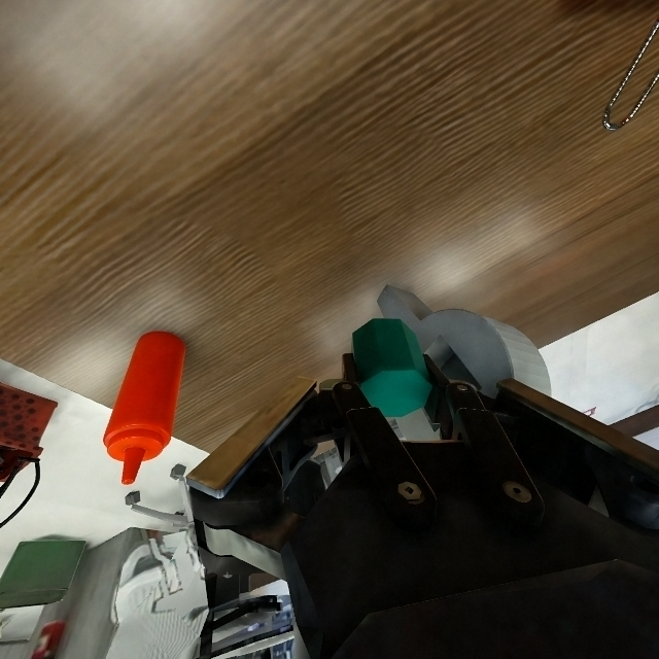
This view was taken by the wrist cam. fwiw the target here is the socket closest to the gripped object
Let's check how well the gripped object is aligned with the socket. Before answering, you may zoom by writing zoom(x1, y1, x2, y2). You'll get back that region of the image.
zoom(330, 270, 560, 500)
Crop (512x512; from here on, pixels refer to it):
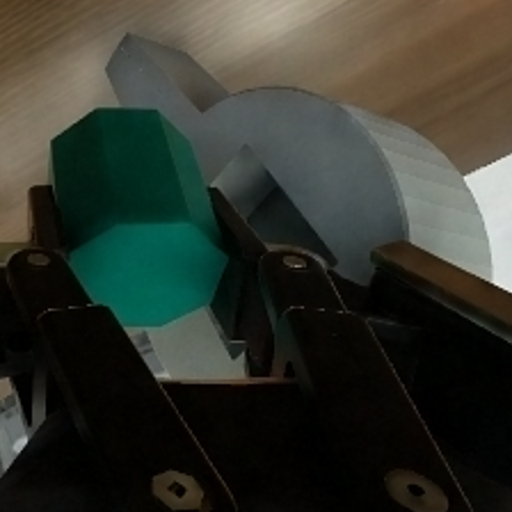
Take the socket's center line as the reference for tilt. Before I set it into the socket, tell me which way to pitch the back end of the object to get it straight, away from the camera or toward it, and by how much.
Away from the camera by 8.3°
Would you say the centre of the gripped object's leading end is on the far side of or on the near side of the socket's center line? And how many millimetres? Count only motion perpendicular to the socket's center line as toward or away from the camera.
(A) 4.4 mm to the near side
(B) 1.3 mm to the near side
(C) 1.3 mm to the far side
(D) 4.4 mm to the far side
D
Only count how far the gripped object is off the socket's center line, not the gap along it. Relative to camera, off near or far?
Far
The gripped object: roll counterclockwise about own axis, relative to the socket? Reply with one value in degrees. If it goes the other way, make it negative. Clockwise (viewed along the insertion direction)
-6.6
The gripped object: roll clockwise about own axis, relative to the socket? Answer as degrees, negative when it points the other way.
6.6
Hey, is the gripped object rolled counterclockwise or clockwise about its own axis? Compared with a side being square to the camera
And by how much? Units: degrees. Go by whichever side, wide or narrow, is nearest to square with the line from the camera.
clockwise, 28.0 degrees
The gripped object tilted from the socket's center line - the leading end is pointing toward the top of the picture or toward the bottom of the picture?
down
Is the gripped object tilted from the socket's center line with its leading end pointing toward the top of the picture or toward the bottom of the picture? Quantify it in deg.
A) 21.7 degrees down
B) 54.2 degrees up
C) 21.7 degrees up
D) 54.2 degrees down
A
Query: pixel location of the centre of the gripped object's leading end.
(170,250)
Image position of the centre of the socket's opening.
(239,248)
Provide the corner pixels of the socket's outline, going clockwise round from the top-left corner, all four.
(246,141), (339,262), (232,361), (167,237)
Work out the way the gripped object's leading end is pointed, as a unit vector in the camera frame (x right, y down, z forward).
[0.70, 0.56, 0.45]
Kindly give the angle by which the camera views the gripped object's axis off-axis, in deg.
45.0 degrees
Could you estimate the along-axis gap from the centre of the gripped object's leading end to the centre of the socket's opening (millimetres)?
19.7 mm
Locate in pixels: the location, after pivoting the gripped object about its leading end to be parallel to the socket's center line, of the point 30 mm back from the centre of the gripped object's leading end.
(74,234)
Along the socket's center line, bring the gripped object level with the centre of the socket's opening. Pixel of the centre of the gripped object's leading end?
(225,259)
